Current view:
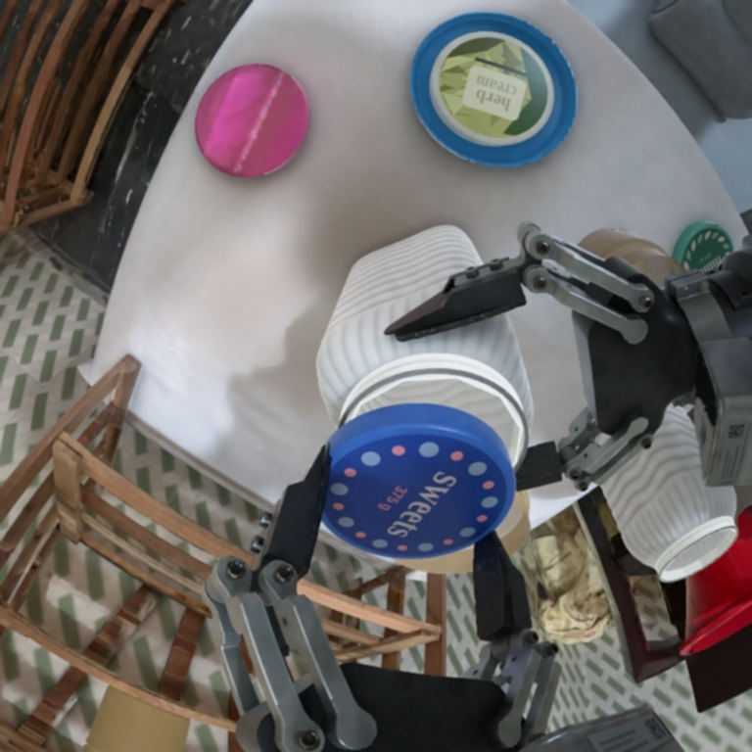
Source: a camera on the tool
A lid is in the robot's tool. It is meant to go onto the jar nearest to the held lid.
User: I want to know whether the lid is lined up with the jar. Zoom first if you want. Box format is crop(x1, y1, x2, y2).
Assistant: crop(190, 270, 550, 630)
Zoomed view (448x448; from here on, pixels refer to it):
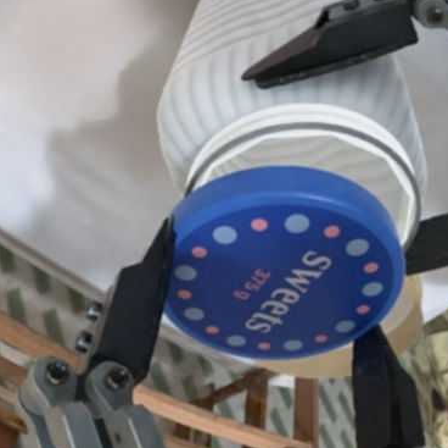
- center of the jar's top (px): (302, 227)
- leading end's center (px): (278, 267)
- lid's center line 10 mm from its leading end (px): (278, 287)
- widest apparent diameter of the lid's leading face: 243 px
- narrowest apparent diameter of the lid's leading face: 171 px
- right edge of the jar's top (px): (420, 222)
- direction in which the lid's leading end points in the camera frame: [0.05, -0.50, 0.86]
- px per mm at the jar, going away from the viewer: 2.0
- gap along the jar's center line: 7.6 mm

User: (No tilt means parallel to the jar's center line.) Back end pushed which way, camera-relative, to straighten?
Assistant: Away from the camera.

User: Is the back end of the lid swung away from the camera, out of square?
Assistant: No

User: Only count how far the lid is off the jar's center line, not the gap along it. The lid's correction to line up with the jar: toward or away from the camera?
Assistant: Toward

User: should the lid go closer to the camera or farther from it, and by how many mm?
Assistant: closer to the camera, 12.4 mm

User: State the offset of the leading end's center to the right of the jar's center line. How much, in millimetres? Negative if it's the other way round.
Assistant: -8.6

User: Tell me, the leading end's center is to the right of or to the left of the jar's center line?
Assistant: left
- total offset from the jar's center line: 15.1 mm
